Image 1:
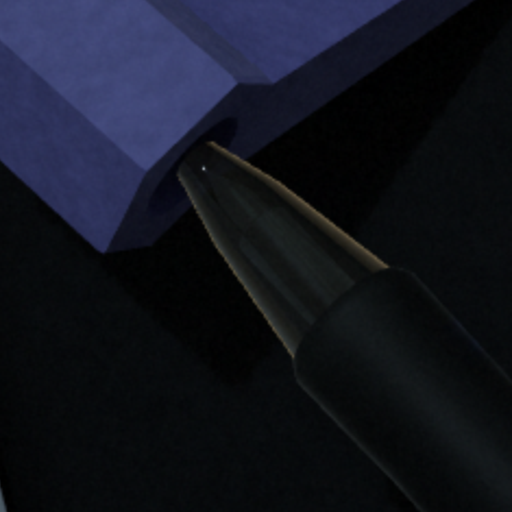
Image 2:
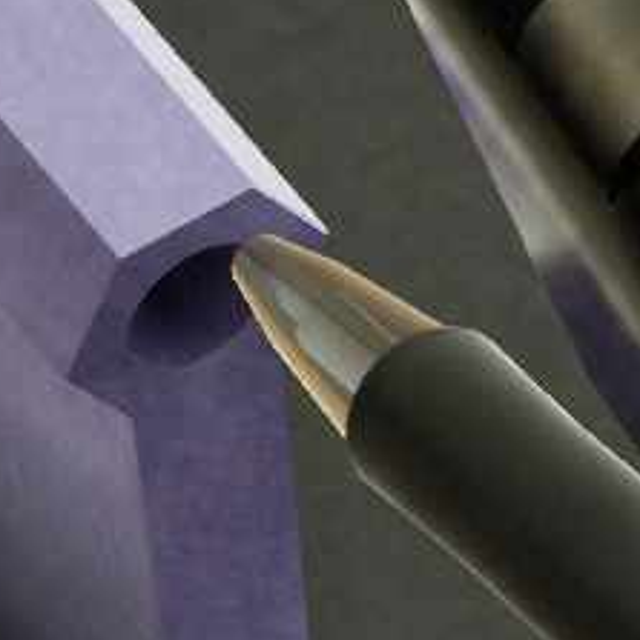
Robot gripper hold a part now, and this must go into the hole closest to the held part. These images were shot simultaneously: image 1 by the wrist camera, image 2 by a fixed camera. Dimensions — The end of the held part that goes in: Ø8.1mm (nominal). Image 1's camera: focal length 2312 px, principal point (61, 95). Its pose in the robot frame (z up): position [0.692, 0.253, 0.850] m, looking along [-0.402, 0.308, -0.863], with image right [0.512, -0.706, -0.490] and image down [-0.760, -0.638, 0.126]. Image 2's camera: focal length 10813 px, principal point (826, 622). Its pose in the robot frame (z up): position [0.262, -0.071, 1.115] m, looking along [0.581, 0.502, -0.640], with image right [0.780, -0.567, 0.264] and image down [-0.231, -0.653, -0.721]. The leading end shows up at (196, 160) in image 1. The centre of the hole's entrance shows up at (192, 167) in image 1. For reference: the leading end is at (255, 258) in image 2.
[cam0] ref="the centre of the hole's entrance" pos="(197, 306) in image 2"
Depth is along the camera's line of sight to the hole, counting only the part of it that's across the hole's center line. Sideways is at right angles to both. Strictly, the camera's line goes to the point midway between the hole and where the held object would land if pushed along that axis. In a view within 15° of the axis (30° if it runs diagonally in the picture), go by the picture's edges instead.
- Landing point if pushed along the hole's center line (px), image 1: (185, 151)

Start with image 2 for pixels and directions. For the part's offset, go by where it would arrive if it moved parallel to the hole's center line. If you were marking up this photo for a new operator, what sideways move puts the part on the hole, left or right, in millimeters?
Left, 4.6 mm

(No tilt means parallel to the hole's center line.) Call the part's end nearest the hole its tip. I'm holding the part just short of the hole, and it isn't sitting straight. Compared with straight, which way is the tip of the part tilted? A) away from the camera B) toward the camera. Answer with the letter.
A

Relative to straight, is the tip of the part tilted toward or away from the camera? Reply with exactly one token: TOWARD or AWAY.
AWAY
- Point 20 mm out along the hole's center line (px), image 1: (388, 343)
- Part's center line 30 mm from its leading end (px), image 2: (544, 510)
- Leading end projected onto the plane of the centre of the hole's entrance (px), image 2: (246, 247)
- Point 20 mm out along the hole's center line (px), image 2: (375, 517)
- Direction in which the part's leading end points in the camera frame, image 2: [-0.60, -0.52, 0.60]

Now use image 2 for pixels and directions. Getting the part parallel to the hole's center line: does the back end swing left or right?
Left

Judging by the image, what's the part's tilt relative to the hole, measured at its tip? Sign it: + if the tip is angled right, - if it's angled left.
-6°

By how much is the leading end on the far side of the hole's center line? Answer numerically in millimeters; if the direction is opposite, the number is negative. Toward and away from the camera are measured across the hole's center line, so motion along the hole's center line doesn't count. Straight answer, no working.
-1.5

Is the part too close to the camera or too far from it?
Too close
